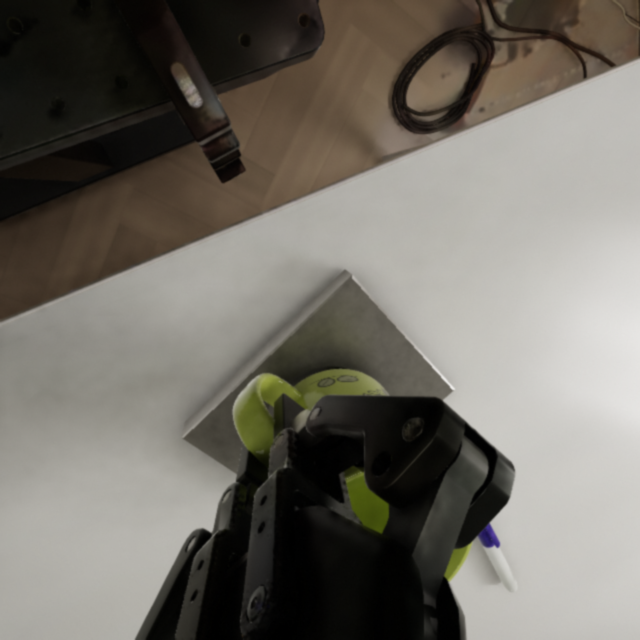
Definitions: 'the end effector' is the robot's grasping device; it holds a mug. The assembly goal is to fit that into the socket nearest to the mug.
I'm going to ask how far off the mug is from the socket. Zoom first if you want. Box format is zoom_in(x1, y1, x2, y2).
zoom_in(120, 230, 420, 530)
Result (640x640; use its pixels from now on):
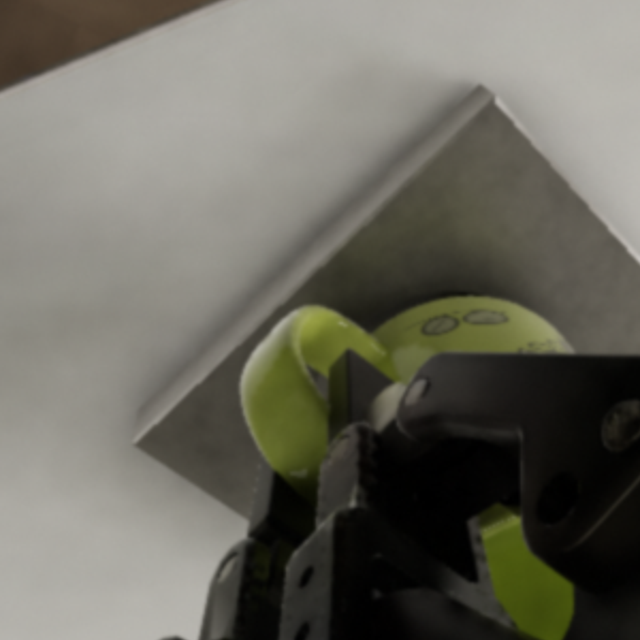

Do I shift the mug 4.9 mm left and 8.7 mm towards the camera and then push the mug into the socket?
Not yet. That move goes the wrong way. Tilt the mug's back end 3.2° away from the camera, pivoting on its leading end. Move the mug 4.9 mm left and 8.7 mm away from the camera. Then slide it straight in.

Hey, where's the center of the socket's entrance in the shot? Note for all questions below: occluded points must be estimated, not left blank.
(436, 403)

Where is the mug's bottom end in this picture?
(457, 417)

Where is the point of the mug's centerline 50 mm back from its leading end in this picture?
(501, 525)

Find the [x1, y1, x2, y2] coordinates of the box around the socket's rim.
[311, 291, 552, 504]

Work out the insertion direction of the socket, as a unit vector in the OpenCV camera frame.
[-0.20, -0.33, 0.92]

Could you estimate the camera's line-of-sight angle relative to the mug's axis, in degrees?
34.9°

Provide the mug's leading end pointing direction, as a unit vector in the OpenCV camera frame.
[-0.18, -0.28, 0.94]

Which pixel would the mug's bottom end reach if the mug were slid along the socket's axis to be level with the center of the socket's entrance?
(441, 378)

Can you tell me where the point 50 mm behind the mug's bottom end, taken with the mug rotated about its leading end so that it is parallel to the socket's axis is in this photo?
(504, 533)
